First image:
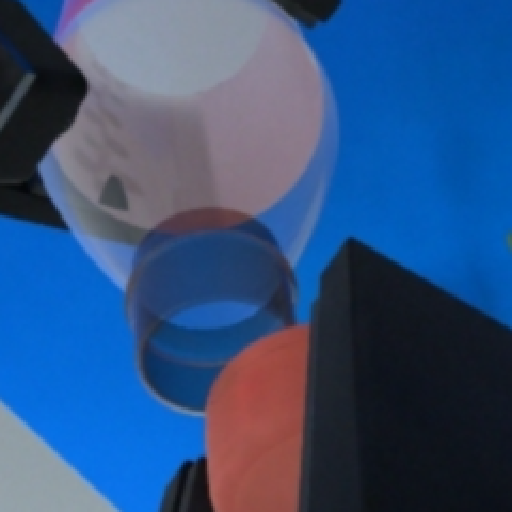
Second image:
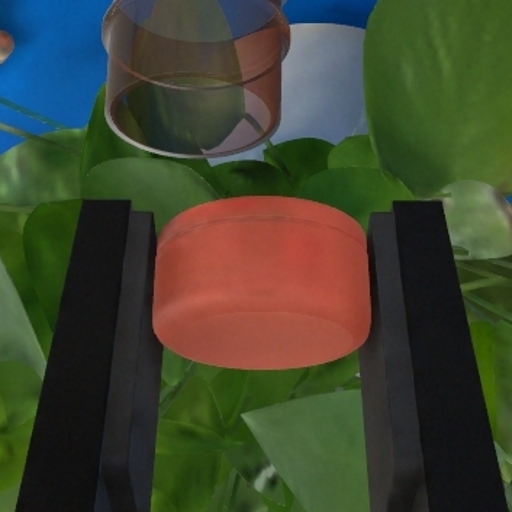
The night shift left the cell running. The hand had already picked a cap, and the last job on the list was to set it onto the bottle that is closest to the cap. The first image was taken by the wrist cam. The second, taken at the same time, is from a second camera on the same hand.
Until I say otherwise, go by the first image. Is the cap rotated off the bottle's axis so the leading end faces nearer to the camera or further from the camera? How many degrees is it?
1 degree further
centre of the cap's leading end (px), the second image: (261, 240)

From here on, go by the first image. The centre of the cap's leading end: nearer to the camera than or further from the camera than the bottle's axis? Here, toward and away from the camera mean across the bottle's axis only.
nearer

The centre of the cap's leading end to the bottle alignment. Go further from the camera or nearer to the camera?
further
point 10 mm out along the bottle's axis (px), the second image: (189, 180)
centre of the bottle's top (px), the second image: (192, 118)
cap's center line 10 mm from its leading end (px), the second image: (262, 307)
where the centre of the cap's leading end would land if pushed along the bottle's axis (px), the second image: (262, 144)
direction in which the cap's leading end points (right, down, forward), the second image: [0.01, -0.86, 0.51]

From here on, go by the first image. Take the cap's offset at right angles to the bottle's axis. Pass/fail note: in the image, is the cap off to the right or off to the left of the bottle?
Off to the right

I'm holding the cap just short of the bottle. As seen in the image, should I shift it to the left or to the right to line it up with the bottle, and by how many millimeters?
To the left, 12.1 mm
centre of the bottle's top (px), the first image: (220, 359)
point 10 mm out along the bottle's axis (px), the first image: (226, 407)
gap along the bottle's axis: 15.5 mm
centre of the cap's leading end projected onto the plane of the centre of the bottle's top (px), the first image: (296, 328)
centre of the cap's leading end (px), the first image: (314, 403)

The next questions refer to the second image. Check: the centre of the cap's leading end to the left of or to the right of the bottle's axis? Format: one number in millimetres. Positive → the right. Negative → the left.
+10.4
